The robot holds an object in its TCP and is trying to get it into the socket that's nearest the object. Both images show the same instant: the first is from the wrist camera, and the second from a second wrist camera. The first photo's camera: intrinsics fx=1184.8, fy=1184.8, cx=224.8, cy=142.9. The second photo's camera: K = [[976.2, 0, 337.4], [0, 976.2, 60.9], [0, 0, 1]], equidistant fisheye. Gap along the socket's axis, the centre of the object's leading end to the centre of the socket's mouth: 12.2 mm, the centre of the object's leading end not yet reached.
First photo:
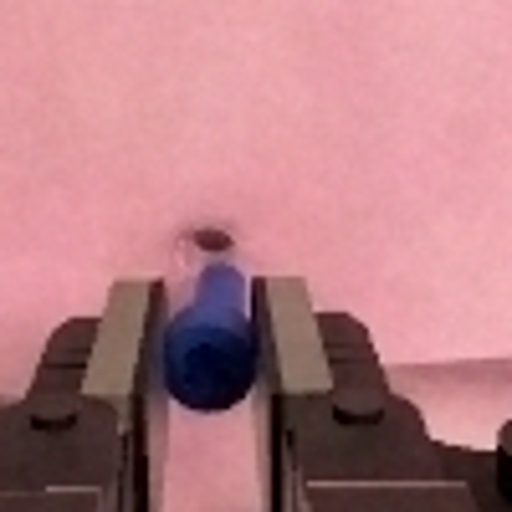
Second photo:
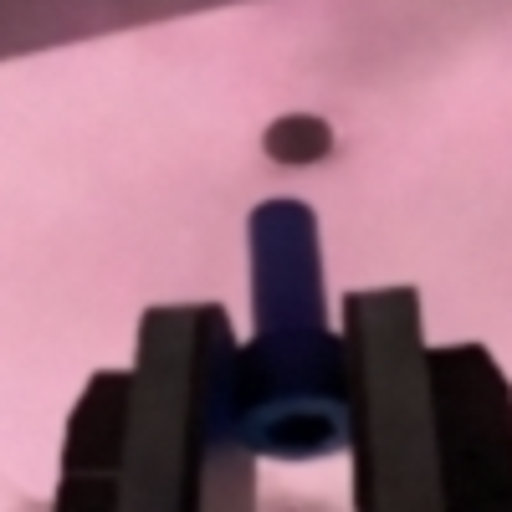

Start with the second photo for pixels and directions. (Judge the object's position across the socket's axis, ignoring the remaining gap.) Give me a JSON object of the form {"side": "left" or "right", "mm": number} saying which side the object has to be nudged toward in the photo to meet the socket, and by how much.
{"side": "right", "mm": 2.7}
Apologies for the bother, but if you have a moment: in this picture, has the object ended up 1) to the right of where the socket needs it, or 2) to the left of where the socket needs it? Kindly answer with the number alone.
2
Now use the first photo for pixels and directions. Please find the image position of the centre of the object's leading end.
[221, 286]
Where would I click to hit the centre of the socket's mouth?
[208, 254]
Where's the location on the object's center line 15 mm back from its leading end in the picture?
[213, 330]
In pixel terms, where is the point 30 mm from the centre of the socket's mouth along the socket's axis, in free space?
[192, 332]
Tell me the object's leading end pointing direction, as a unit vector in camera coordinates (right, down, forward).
[0.06, -0.27, 0.96]
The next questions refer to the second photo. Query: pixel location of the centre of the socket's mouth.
[299, 141]
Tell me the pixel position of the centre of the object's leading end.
[281, 219]
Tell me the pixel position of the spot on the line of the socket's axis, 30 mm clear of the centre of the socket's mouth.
[320, 354]
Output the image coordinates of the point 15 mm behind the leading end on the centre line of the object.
[291, 330]
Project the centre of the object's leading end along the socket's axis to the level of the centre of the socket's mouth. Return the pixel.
[276, 141]
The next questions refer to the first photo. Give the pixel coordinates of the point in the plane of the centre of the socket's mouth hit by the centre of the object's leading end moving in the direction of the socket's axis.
[226, 257]
